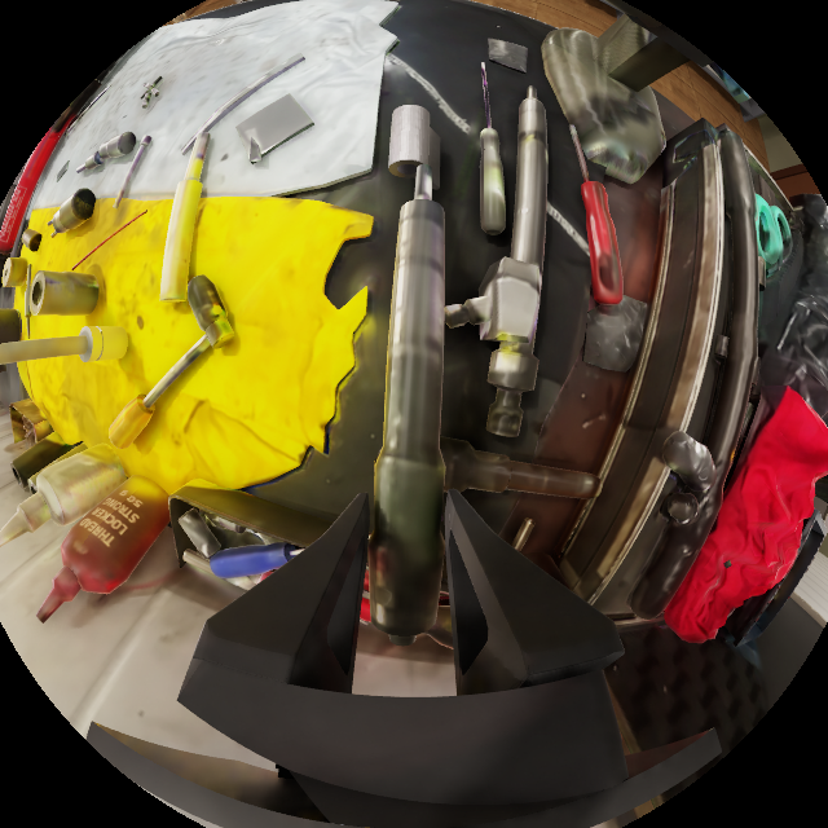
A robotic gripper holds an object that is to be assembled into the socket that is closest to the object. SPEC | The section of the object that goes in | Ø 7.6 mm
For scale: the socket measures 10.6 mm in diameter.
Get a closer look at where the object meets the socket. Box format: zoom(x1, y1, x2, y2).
zoom(360, 100, 490, 230)
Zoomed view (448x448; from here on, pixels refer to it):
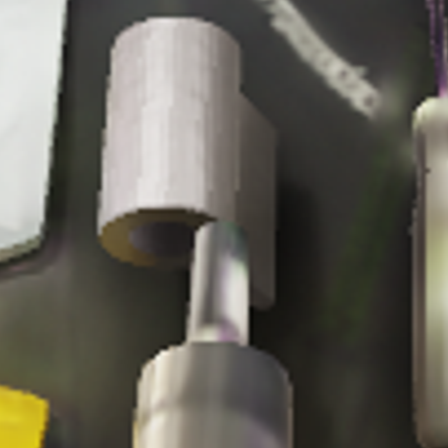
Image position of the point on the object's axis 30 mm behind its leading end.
(215, 394)
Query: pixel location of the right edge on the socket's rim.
(205, 240)
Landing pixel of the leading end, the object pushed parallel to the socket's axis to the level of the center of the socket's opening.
(222, 226)
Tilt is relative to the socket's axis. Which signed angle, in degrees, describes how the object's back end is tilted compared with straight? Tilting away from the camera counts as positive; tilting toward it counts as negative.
-14.6°
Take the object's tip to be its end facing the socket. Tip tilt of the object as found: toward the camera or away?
As found, the tip is tilted 14.6° away from the camera.
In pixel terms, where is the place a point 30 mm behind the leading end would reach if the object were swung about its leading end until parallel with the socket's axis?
(216, 422)
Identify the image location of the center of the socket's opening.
(167, 239)
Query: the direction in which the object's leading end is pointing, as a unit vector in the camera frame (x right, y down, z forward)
[0.04, -1.00, 0.02]
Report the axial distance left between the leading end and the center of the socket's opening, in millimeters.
1.6 mm
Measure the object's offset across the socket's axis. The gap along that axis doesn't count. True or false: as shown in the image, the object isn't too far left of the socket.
True
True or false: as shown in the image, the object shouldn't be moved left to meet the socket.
False
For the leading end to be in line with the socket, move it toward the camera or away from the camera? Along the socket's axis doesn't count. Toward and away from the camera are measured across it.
away
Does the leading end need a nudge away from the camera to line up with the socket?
yes
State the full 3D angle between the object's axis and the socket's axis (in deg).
14.7°
